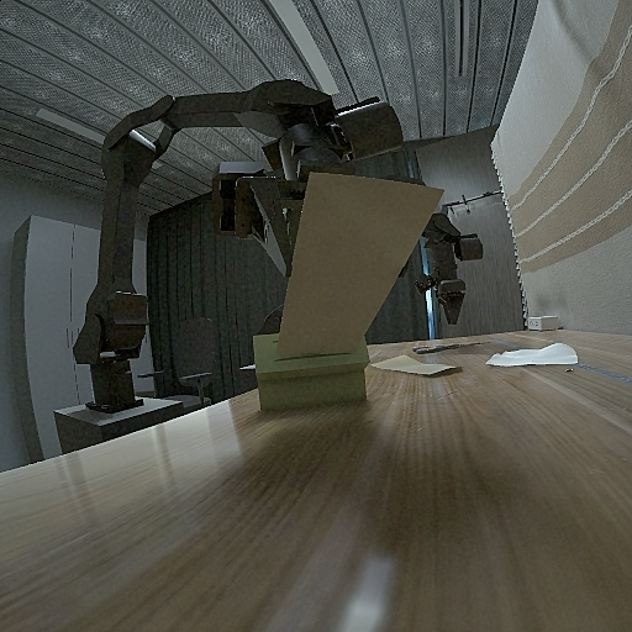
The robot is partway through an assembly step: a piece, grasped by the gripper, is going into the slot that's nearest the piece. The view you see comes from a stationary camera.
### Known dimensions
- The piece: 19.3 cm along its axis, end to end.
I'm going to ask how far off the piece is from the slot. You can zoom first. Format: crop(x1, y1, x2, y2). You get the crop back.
crop(220, 150, 490, 420)
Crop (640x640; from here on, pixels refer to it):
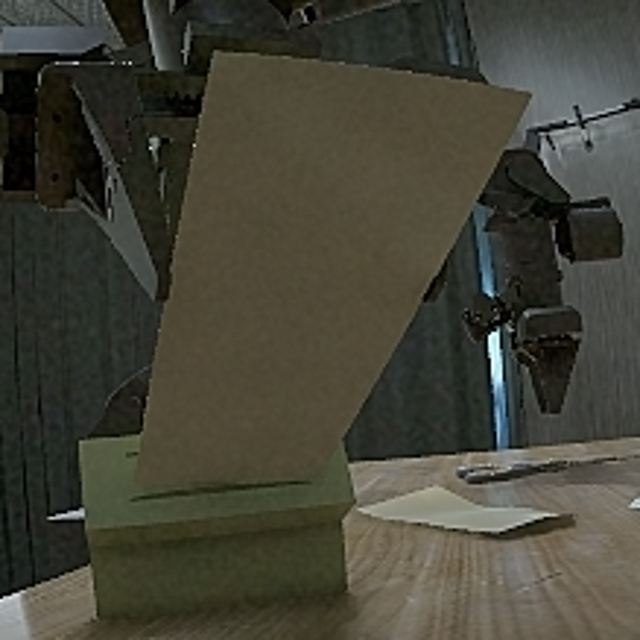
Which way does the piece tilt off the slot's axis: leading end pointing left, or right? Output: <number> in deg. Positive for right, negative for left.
-3
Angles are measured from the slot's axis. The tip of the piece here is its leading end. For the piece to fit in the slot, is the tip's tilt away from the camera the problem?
No
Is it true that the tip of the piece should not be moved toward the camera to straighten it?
Yes
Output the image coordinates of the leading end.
[229, 481]
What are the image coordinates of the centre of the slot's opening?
[226, 488]
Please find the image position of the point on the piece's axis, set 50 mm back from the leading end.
[254, 416]
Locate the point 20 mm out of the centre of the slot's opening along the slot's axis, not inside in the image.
[231, 470]
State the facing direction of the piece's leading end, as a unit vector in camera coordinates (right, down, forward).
[-0.18, 0.56, 0.81]
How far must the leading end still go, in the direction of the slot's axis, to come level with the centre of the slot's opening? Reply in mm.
Can't tell exactly at this size: roughly 0 to 28 mm. A closer look would help.
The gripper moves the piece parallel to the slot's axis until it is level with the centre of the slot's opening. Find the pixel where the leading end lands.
[226, 490]
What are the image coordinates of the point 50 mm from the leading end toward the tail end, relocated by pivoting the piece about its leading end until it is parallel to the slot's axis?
[244, 429]
